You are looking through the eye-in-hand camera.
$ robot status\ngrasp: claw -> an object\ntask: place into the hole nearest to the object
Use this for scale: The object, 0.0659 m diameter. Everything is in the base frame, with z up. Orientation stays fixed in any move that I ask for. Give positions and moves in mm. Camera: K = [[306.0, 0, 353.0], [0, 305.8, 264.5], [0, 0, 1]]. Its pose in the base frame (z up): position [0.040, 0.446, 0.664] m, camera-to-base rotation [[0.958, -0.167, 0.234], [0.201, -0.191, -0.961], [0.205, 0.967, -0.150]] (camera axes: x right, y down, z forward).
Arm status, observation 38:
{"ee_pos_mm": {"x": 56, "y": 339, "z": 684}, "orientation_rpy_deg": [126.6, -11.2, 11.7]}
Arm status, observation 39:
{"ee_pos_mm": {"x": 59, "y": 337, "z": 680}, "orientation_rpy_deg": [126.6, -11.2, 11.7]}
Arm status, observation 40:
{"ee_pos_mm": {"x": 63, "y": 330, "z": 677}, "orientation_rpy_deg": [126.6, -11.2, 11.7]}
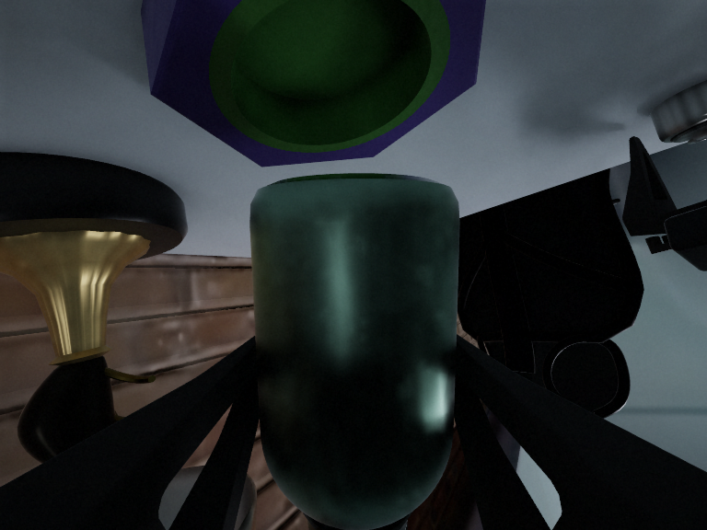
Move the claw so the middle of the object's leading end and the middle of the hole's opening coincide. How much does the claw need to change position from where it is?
{"x": 1, "y": -3, "z": -38}

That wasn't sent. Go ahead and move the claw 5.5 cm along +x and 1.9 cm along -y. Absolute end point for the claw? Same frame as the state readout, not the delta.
{"x": 118, "y": 311, "z": 677}

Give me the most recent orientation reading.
[126.6, -11.2, 11.7]

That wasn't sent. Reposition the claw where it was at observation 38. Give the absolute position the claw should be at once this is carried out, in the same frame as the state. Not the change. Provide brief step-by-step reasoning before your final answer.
Now at {"x": 63, "y": 330, "z": 677}
Move by {"x": -7, "y": 9, "z": 7}
x: 63 - 7 = 56
y: 330 + 9 = 339
z: 677 + 7 = 684
Final answer: {"x": 56, "y": 339, "z": 684}
